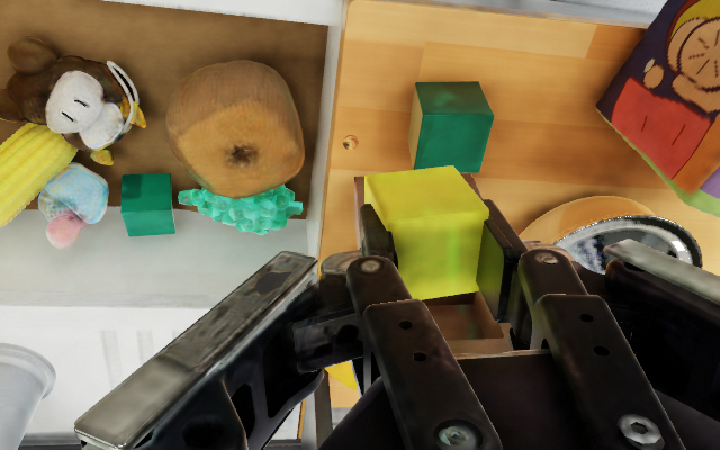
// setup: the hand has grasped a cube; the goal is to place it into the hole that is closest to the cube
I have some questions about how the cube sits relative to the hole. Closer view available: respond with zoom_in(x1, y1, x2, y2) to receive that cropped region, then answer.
zoom_in(320, 140, 610, 430)
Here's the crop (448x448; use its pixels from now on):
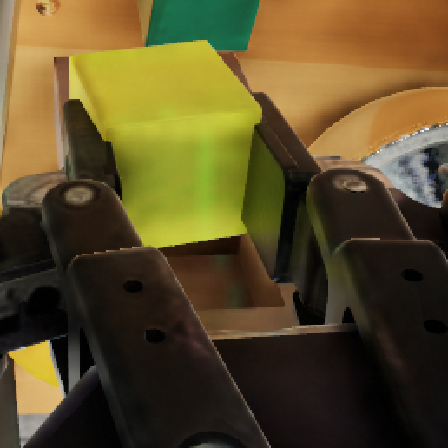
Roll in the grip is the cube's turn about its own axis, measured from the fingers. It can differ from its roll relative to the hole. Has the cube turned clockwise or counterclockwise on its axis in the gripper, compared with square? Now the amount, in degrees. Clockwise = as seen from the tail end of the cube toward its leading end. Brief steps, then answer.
Across its leading end, its midline runs from (85, 212) to (220, 192)
Square in the fingers, that would run from (83, 206) to (224, 199)
So it's rolled about 9° counterclockwise
Answer: Counterclockwise, 9°
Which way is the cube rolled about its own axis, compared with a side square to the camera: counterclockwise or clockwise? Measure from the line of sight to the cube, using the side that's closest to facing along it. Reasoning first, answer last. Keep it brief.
Across its leading end, its midline runs from (85, 212) to (220, 192)
Square to the camera, that would run from (83, 198) to (225, 206)
So it's rolled about 19° counterclockwise
Answer: Counterclockwise
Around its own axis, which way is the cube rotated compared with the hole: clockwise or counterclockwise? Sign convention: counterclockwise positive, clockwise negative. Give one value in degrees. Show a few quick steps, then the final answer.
Across its leading end, its midline runs from (85, 212) to (220, 192)
Matched to the hole, that would run from (83, 205) to (224, 199)
So it's rolled about 9° counterclockwise
Answer: 9
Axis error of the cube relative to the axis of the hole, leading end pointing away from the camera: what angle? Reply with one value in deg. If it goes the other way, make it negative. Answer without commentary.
-2
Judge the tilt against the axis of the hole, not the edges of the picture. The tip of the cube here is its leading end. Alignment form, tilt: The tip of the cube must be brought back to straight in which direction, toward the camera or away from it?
The tip must be brought back 2° away from the camera.
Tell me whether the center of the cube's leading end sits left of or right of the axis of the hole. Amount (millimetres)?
Left, 8.0 mm
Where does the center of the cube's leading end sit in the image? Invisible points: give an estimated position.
(154, 202)
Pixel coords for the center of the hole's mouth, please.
(187, 252)
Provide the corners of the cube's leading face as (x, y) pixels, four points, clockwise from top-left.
(70, 173), (197, 155), (247, 235), (102, 258)
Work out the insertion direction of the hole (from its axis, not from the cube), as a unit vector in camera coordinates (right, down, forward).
[0.00, 0.82, 0.57]
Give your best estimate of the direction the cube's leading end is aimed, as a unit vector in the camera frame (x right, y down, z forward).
[0.02, 0.84, 0.54]
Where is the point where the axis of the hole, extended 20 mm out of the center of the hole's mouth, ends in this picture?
(195, 180)
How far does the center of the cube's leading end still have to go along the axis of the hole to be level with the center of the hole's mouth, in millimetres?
13.2 mm
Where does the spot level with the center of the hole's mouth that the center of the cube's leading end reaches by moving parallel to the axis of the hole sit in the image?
(150, 249)
